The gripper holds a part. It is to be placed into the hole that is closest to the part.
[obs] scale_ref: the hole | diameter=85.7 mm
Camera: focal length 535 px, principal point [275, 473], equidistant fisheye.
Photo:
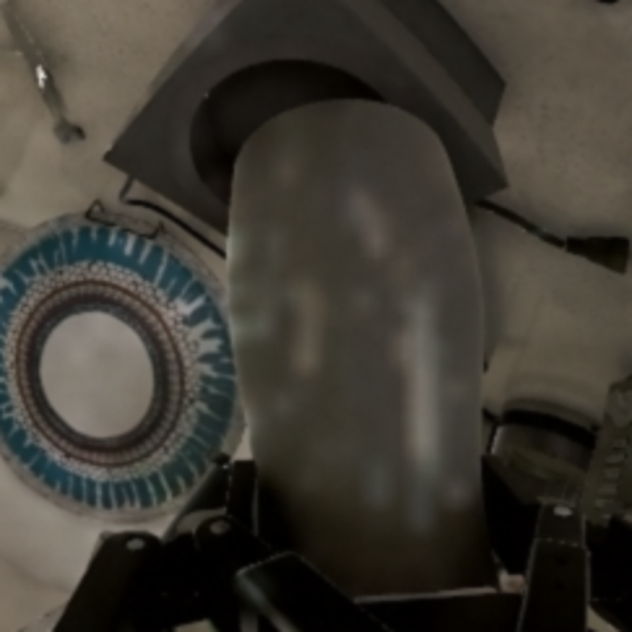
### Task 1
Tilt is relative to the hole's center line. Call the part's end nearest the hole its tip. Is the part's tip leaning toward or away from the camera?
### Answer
It's leaning toward the camera.

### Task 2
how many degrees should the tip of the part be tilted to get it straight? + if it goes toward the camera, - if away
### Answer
-14°

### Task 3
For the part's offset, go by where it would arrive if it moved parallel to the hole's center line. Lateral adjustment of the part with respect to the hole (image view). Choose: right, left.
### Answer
Left

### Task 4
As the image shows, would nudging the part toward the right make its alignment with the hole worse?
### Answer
Yes

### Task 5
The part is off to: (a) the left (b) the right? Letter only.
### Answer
b

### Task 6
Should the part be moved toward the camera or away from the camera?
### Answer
away from the camera

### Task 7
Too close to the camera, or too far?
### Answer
Too close.

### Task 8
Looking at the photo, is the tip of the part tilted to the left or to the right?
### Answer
To the left.
